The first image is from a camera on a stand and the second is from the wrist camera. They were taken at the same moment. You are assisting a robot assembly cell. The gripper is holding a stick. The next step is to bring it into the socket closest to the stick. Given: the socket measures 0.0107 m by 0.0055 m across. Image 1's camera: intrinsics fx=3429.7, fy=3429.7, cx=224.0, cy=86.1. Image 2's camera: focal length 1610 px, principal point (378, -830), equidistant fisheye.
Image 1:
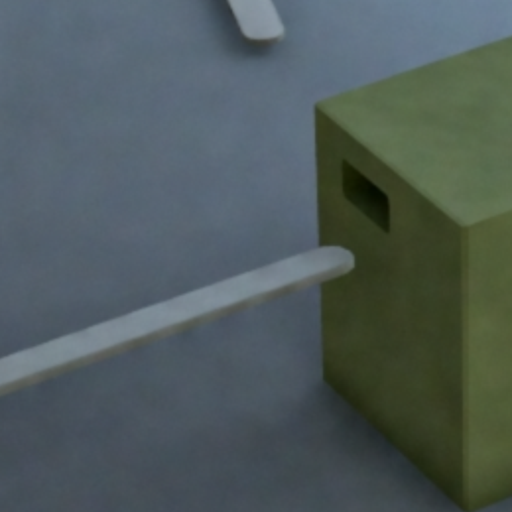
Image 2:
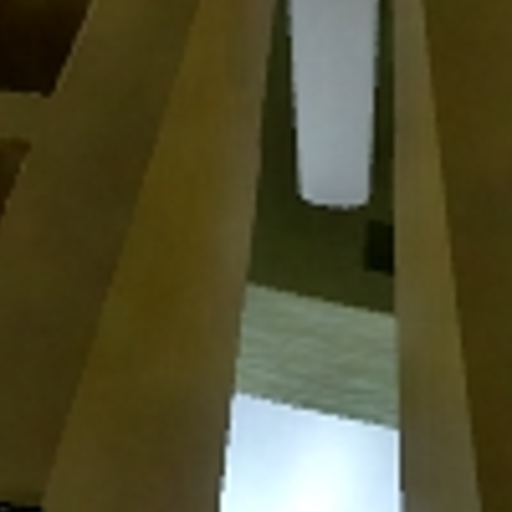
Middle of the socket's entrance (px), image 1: (365, 196)
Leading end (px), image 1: (349, 254)
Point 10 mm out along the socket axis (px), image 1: (293, 221)
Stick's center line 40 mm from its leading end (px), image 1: (45, 361)
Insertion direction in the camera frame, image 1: [0.87, -0.29, 0.41]
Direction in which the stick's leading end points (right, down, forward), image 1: [0.87, -0.28, 0.41]
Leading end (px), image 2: (334, 201)
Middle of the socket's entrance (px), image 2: (408, 253)
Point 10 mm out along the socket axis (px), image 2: (411, 221)
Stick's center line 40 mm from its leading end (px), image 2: (333, 30)
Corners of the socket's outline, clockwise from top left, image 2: (361, 218), (467, 239), (456, 287), (348, 265)
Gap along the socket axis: 7.1 mm
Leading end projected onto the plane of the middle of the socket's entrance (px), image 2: (335, 224)
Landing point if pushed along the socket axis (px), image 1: (400, 236)
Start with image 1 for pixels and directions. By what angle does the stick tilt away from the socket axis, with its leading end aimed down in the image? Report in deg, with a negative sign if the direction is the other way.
0
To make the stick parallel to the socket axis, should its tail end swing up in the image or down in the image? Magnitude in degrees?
0 degrees
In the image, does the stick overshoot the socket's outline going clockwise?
No.
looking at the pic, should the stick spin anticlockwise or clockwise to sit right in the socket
clockwise
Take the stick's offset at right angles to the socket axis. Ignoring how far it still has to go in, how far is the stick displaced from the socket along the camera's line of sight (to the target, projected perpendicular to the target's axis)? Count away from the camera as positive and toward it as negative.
-5.3 mm
